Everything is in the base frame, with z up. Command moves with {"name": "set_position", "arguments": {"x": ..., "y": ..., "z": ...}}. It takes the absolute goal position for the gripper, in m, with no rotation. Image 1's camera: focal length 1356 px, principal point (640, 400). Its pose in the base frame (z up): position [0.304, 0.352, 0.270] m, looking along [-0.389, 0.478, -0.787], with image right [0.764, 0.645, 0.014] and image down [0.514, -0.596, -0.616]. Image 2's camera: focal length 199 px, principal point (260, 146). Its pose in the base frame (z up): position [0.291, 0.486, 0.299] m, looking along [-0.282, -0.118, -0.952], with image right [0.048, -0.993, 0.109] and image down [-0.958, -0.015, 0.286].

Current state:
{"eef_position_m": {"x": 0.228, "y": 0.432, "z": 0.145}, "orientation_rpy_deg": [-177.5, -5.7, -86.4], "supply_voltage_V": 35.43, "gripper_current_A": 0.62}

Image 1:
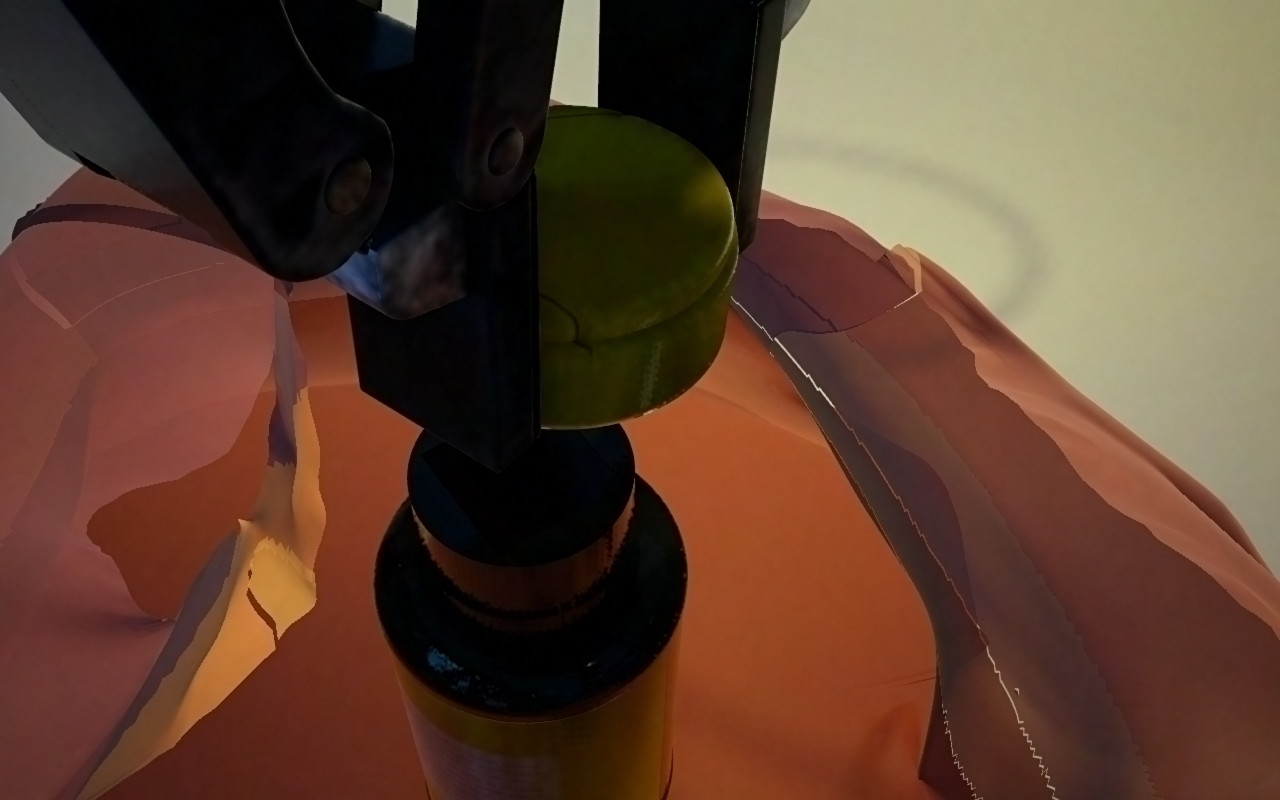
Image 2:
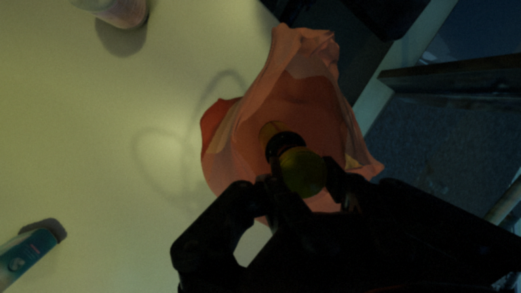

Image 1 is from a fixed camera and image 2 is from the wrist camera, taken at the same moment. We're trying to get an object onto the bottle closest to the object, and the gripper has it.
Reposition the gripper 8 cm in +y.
{"name": "set_position", "arguments": {"x": 0.228, "y": 0.512, "z": 0.145}}

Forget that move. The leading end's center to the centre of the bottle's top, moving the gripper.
{"name": "set_position", "arguments": {"x": 0.222, "y": 0.428, "z": 0.110}}
